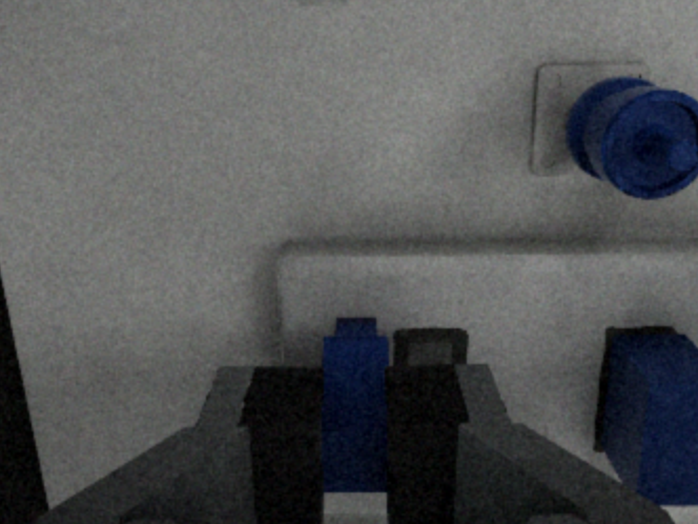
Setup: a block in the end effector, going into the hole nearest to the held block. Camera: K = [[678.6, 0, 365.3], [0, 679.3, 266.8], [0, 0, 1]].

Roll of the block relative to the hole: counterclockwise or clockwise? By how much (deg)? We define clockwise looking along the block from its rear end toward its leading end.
1 deg clockwise
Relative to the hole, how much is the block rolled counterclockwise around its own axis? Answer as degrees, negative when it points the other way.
-1
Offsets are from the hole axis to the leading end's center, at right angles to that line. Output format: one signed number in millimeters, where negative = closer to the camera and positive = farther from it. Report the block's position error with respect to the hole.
-6
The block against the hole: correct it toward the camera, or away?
away
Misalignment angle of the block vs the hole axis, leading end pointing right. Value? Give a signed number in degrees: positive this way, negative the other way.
-1
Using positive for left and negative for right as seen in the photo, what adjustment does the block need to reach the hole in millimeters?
-12 mm
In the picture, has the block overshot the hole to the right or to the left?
It has overshot to the left.
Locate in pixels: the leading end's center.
[356, 366]
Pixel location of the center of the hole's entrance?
[429, 393]
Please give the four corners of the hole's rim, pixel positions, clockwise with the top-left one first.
[408, 342], [453, 341], [449, 441], [407, 441]
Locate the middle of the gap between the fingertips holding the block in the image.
[354, 402]
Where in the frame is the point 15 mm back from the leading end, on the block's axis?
[355, 416]
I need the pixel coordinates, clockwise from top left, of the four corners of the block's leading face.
[335, 317], [376, 317], [375, 414], [336, 413]
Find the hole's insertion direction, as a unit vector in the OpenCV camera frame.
[0.01, -0.33, 0.94]
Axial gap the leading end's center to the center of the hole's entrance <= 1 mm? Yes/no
yes
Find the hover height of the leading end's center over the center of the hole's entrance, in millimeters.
1
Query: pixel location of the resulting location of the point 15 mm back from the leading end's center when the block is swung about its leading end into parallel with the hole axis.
[353, 414]
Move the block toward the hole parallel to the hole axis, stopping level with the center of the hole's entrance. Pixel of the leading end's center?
[356, 365]
